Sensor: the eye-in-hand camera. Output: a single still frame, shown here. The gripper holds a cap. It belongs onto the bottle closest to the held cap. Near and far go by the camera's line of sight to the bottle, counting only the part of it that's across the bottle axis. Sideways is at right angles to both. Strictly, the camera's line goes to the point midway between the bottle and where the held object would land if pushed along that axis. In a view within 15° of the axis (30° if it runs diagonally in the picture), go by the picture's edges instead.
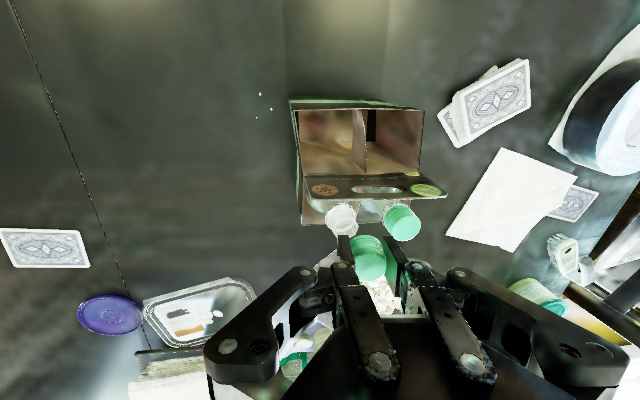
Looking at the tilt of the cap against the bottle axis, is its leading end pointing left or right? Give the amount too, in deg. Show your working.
Leading end at [363, 249]
10 mm back along its center line: [365, 259]
If it were straight, that would be at [368, 259]
The difference has a component of 2.5 px left
At about 1.54 px/mm, that's 2.5 / 1.54 = 1.6 mm
Its rear end leans asin(1.6 / 10) = 9° that way, so its leading end points right
Answer: Right, 9 degrees
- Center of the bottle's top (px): [345, 229]
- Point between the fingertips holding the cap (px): [363, 248]
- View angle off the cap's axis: 41 degrees
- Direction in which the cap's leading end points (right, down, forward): [0.01, -0.49, 0.87]
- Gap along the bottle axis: 28.4 mm
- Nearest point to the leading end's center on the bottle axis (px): [355, 252]
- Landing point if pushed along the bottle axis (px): [352, 226]
